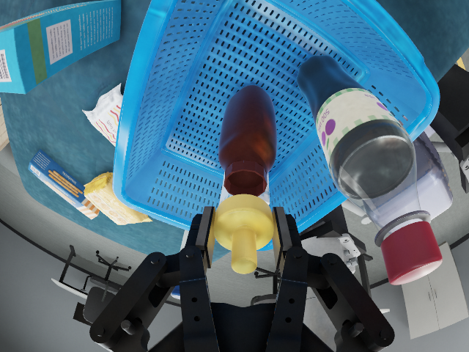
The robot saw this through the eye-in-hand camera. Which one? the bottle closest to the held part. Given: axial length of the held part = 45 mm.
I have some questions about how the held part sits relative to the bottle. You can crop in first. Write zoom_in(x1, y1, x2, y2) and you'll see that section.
zoom_in(140, 130, 320, 310)
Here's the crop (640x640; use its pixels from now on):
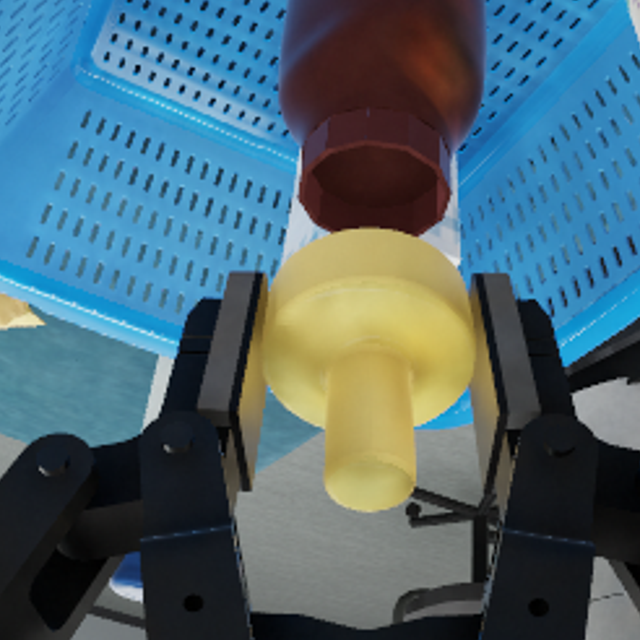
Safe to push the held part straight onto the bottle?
Not yet. Swing the held part's rear end 3° left and 16° away from the camera, pivoting on its leading end. Move the held part 2 mm toward the camera. Then guide it straight on.
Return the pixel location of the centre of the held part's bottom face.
[368, 310]
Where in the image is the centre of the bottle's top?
[373, 196]
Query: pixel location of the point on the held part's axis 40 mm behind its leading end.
[369, 466]
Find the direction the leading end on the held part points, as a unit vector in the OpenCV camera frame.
[0.02, -0.49, 0.87]
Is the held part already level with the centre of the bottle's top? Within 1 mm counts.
no
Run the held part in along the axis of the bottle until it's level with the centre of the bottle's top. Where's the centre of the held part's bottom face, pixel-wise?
[374, 201]
